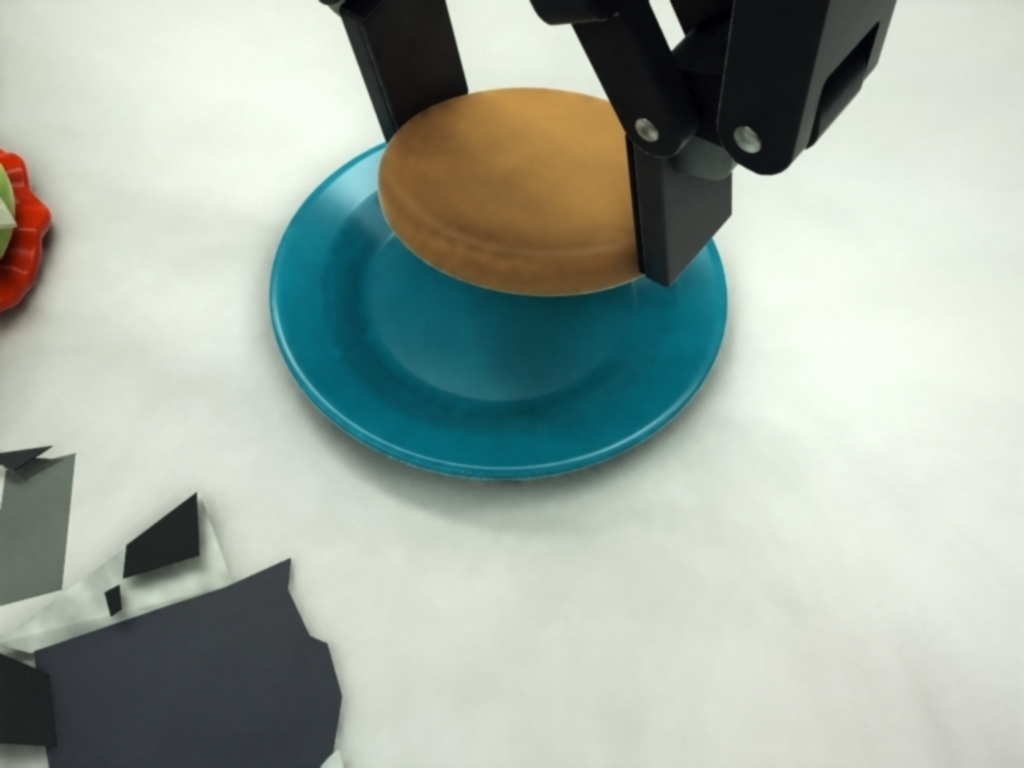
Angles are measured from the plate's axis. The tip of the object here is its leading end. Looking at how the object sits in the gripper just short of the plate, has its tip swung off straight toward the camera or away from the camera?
Its tip has swung 12° toward the camera.
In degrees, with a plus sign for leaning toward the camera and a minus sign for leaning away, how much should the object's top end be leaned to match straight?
+12°
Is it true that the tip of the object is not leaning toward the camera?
No
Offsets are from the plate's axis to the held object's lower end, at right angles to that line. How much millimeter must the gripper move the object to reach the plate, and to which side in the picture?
7 mm to the left
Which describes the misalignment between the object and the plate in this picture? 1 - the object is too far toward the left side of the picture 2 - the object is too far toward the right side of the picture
2
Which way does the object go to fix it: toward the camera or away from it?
Toward the camera, 6 mm.
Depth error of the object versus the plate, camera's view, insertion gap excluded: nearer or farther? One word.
farther
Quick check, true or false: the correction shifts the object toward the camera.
True
